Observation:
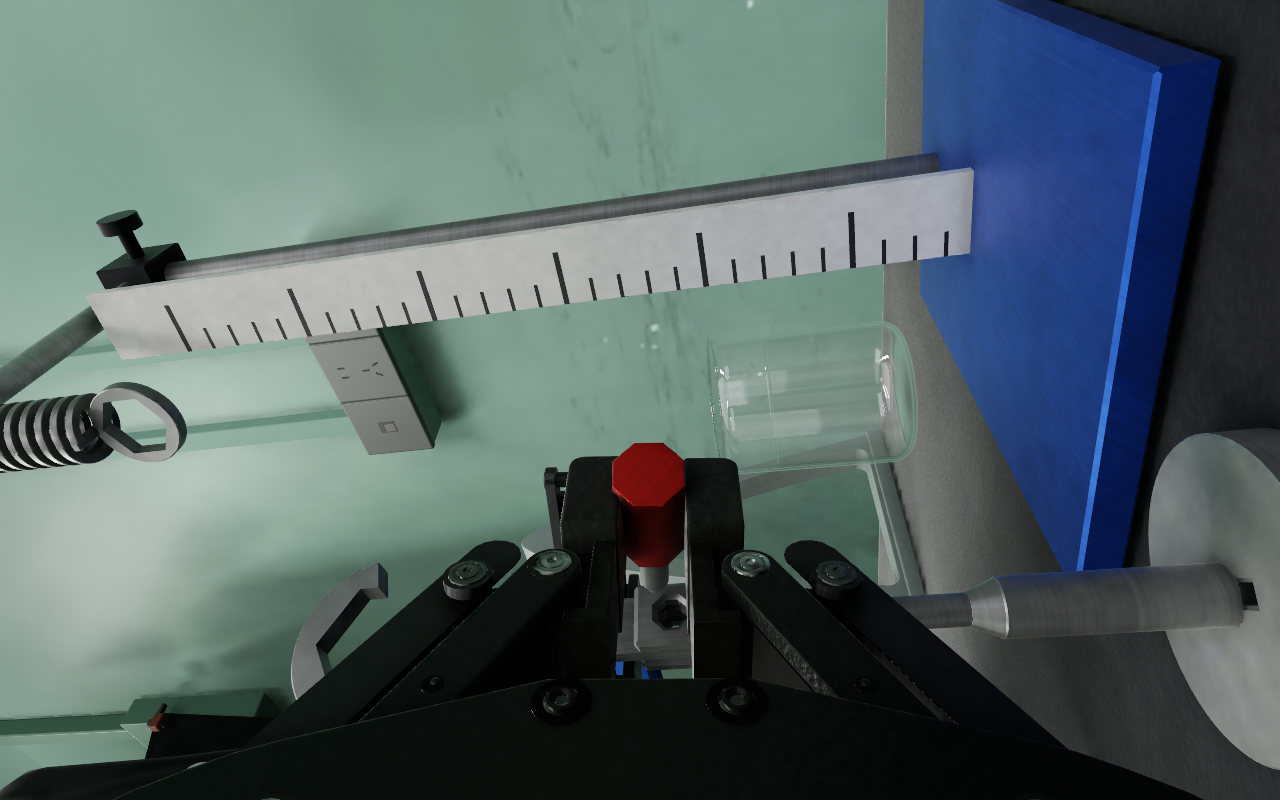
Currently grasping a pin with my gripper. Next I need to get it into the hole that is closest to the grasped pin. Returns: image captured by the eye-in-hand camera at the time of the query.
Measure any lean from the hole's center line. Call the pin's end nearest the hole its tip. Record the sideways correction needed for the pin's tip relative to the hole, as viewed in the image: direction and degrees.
Right, 5.0°

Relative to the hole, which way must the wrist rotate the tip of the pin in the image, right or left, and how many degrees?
Right, 5.0 degrees

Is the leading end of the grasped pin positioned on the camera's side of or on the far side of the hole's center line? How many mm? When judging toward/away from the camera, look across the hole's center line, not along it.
far side, 4.1 mm

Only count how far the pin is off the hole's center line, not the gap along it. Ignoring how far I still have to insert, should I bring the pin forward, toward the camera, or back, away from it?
I should bring it forward.

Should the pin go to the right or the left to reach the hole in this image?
The right

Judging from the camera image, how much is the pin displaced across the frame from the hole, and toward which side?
1.4 mm toward the left

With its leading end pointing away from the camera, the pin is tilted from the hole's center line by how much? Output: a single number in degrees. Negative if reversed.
7.4
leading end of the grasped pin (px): x=655, y=586
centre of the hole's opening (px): x=671, y=611
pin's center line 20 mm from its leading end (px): x=652, y=542
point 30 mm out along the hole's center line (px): x=646, y=529
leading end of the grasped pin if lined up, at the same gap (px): x=668, y=603
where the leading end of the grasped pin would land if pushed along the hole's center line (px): x=657, y=594
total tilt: 8.9 degrees
